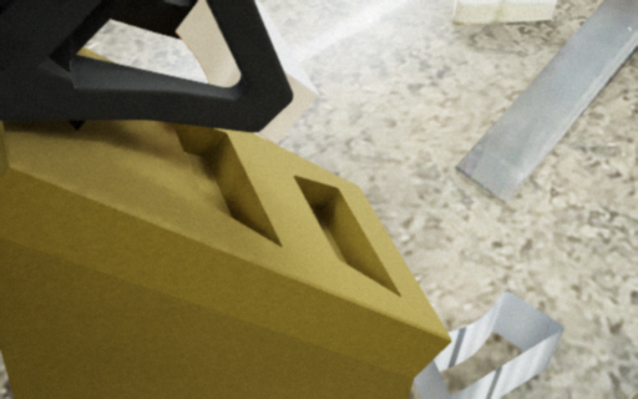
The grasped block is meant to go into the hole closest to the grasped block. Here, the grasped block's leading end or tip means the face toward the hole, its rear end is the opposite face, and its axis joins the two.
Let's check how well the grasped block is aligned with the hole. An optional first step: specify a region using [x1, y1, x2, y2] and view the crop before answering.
[0, 0, 370, 370]
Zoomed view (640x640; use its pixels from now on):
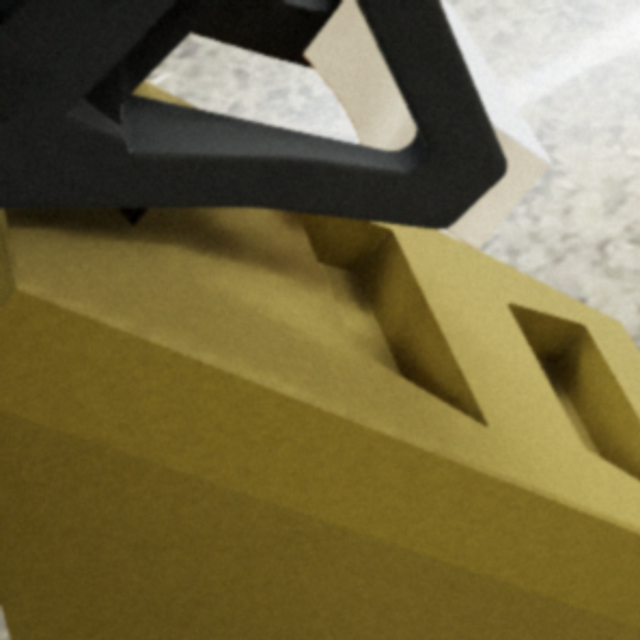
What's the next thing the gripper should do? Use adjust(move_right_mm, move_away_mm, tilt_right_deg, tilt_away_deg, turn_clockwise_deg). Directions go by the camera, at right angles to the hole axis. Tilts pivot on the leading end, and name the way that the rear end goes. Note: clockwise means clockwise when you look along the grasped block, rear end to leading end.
adjust(16.0, -4.4, 1, 0, 0)
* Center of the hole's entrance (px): (381, 296)
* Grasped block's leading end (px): (382, 138)
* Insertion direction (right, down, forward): [-0.64, 0.70, 0.32]
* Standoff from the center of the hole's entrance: 19 mm
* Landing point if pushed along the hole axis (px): (310, 225)
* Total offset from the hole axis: 17 mm
